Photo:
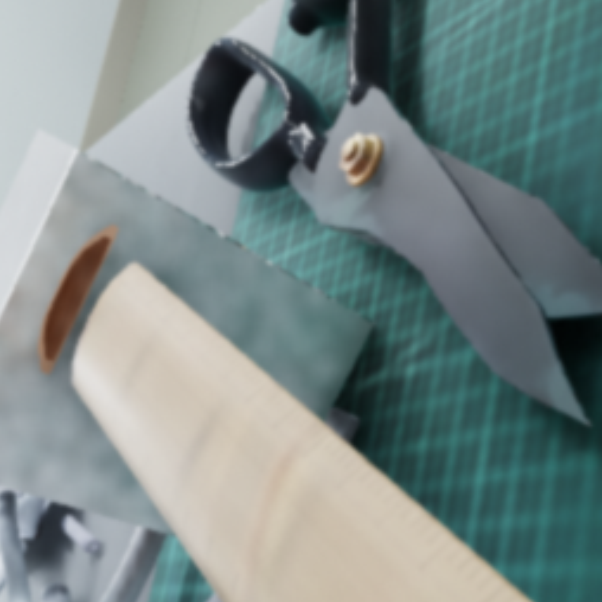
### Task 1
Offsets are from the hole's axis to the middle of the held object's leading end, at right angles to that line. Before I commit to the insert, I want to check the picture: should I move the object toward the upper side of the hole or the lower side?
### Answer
Move it toward the upper side in the picture.
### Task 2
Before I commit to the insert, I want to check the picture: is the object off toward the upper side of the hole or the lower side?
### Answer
It's off toward the lower side in the picture.
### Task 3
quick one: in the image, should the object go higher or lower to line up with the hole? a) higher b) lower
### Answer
a
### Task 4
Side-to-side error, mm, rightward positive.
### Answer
1 mm
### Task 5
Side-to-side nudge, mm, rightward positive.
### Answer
-1 mm
